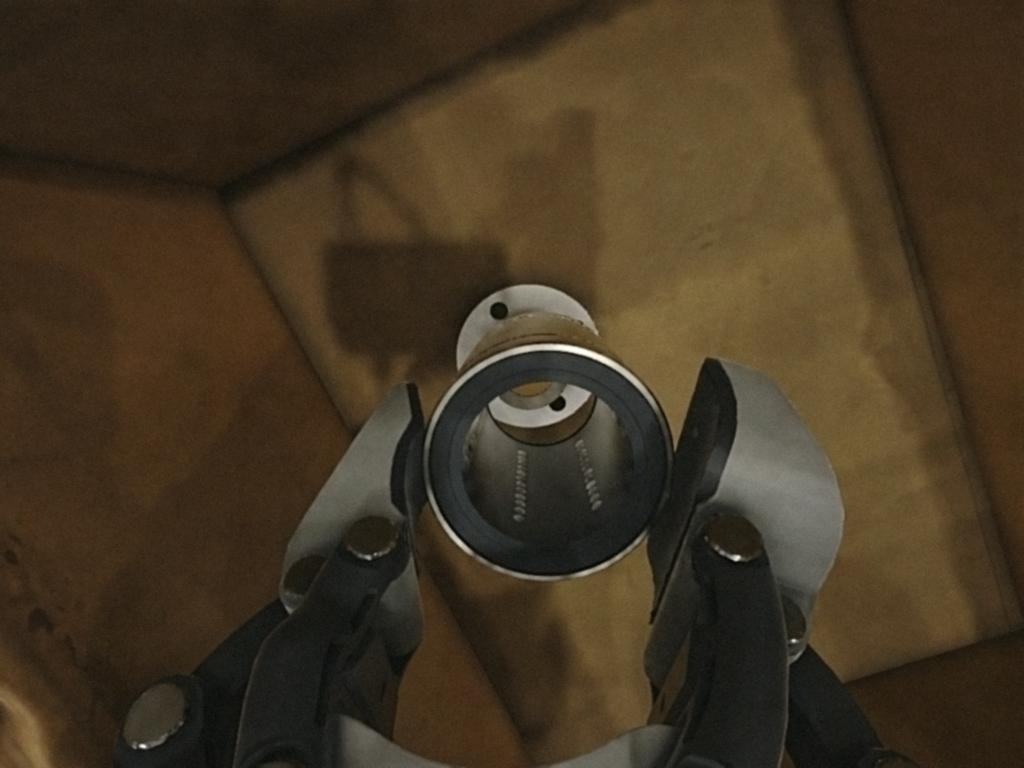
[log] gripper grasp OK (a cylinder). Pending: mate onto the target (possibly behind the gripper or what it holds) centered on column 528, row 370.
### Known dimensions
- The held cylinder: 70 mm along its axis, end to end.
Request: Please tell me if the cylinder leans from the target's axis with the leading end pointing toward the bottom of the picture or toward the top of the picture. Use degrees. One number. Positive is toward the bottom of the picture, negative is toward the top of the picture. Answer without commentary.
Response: 3

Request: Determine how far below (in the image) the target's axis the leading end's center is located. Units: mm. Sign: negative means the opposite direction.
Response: 4.3

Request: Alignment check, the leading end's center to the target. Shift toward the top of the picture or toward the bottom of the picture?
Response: up

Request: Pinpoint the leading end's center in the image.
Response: (540, 391)

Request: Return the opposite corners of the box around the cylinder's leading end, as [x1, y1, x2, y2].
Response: [461, 311, 620, 466]

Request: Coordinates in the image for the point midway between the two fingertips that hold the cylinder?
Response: (551, 400)

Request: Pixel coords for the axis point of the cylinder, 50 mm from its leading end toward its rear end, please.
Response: (544, 437)

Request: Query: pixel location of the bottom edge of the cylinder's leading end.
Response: (539, 466)

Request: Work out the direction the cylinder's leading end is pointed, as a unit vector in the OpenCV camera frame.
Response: [0.03, -0.21, 0.98]

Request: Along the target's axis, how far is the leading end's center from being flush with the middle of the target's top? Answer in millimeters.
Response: Can't tell exactly when looking along the axis: about 0 to 14 mm. A look from the side would settle it.

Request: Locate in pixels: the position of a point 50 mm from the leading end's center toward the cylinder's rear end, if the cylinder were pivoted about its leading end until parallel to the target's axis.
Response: (542, 447)

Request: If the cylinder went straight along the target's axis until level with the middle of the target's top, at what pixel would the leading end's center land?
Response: (540, 382)
